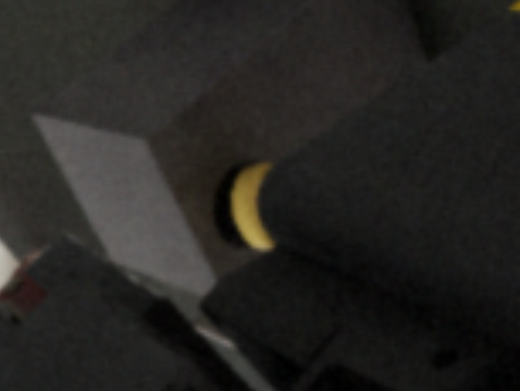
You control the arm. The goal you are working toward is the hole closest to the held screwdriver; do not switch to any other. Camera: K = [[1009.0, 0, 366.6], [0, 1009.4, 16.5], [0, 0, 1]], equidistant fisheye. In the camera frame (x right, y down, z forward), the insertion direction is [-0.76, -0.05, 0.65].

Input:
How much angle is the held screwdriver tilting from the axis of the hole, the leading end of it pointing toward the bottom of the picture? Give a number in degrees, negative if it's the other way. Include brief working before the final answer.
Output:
Leading end at (254, 208)
10 mm back along its center line: (303, 199)
If it were straight, that would be at (298, 219)
The difference has a component of 20.9 px toward the top of the picture
At about 6.25 px/mm, that's 20.9 / 6.25 = 3.3 mm
Its rear end leans asin(3.3 / 10) = 19° that way, so its leading end points toward the bottom of the picture
So: +19
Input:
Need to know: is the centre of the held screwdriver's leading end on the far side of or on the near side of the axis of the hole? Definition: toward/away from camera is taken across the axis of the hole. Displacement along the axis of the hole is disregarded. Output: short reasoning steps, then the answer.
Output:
Leading end at (254, 208), hole at (247, 203)
Gap along the axis ≈ 4.7 mm
Pushed straight in, it lands at (235, 203)
Its miss has a component of 11.4 px to the near side
Scale that way ≈ 4.22 px/mm
Offset = 11.4 / 4.22 = 2.7 mm
So: near side
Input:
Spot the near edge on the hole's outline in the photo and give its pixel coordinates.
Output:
(215, 195)
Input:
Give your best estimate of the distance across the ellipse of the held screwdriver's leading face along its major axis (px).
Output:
83
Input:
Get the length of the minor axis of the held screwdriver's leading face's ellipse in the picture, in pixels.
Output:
51
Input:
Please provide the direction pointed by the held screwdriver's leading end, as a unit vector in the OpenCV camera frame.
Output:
[-0.83, 0.25, 0.49]
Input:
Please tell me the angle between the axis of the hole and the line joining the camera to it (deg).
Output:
45
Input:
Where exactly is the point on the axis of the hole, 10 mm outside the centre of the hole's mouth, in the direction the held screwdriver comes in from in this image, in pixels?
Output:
(289, 214)
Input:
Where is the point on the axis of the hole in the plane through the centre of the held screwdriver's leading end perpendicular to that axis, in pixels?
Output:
(266, 208)
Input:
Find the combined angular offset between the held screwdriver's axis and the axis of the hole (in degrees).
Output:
20
